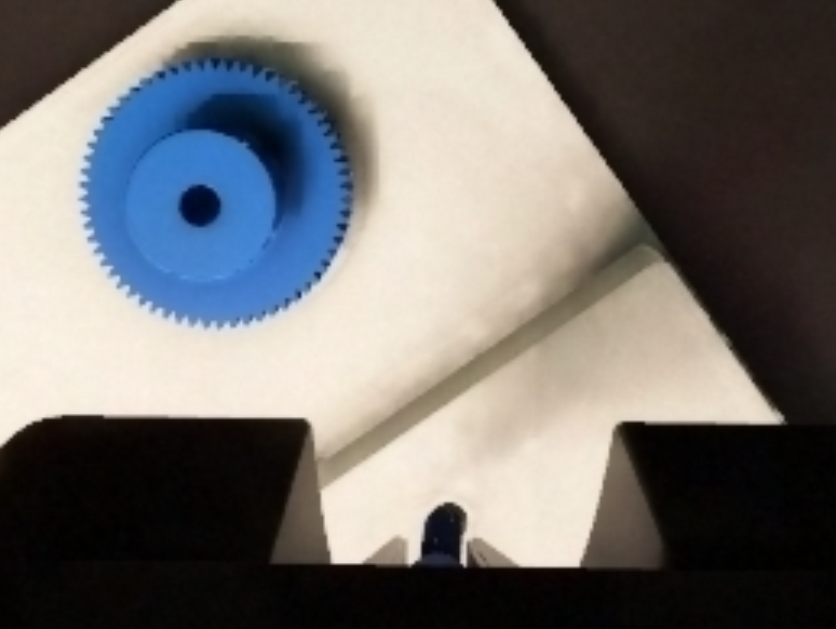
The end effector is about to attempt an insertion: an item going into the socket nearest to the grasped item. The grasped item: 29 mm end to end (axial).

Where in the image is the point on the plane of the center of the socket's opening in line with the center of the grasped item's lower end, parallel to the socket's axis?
(441, 489)

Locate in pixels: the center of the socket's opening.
(448, 522)

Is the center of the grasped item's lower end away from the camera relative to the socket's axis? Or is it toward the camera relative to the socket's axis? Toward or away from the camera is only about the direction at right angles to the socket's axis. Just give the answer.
Toward

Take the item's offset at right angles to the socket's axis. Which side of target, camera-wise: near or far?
Near.

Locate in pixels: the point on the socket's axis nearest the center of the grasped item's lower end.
(450, 561)

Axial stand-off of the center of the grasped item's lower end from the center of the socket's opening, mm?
13.7 mm

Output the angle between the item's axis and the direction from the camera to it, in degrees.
29 degrees

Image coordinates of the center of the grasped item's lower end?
(443, 525)
